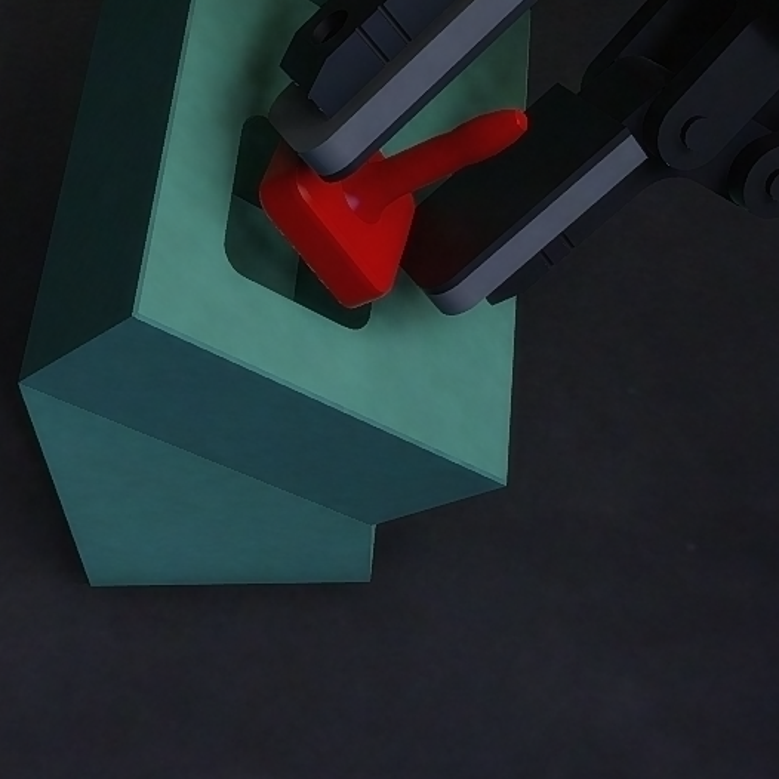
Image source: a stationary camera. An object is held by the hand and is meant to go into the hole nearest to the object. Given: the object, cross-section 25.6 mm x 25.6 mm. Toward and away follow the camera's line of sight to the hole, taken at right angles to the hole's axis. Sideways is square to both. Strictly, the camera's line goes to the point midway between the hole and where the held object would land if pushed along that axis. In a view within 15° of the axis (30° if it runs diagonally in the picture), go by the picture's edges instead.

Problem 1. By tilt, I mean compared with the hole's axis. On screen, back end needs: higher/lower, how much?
Higher, 4.9°

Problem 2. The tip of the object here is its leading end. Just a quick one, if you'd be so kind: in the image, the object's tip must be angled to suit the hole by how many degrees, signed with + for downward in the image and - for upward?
+4.9°

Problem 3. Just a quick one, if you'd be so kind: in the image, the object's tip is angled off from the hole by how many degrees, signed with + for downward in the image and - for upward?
-4.9°

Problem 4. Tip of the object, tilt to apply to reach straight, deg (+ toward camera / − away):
-11.1°

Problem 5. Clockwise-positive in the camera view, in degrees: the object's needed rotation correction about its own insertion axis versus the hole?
-18.7°

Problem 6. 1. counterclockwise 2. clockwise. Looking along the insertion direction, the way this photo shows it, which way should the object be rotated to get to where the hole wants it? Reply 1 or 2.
1

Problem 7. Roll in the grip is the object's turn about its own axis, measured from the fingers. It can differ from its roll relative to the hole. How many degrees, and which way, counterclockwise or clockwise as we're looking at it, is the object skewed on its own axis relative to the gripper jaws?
7.0 degrees clockwise
